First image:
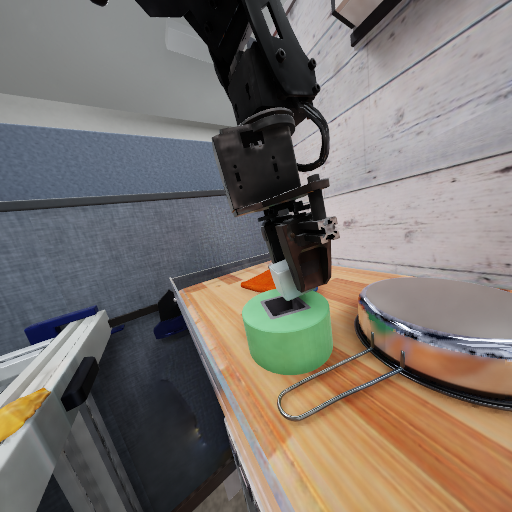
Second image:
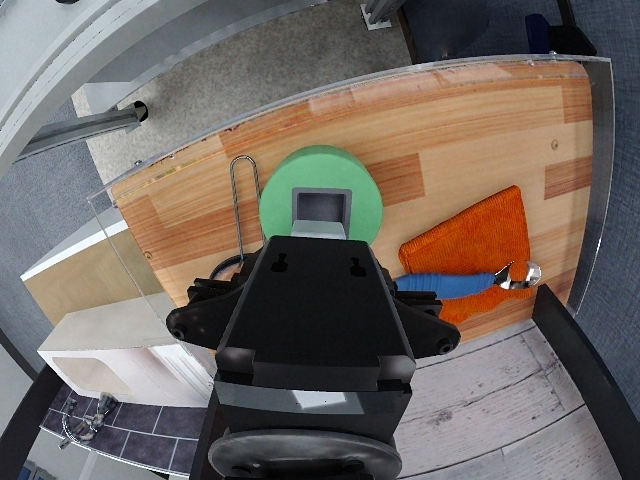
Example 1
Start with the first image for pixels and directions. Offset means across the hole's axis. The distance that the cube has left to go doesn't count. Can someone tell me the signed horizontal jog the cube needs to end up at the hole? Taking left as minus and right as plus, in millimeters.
-11.1 mm
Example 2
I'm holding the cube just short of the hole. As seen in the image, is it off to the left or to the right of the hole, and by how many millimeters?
To the right, 11.1 mm
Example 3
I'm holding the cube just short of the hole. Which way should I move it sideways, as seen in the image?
Left.
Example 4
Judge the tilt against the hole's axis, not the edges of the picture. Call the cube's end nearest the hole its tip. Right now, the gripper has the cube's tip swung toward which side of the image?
Right
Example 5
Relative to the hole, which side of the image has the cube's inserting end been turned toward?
Right
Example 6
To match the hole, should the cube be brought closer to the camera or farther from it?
Closer
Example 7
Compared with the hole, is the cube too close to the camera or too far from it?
Too far
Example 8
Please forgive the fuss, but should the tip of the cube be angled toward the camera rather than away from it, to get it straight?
Yes
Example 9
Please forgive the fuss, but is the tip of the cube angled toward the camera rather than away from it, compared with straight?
No
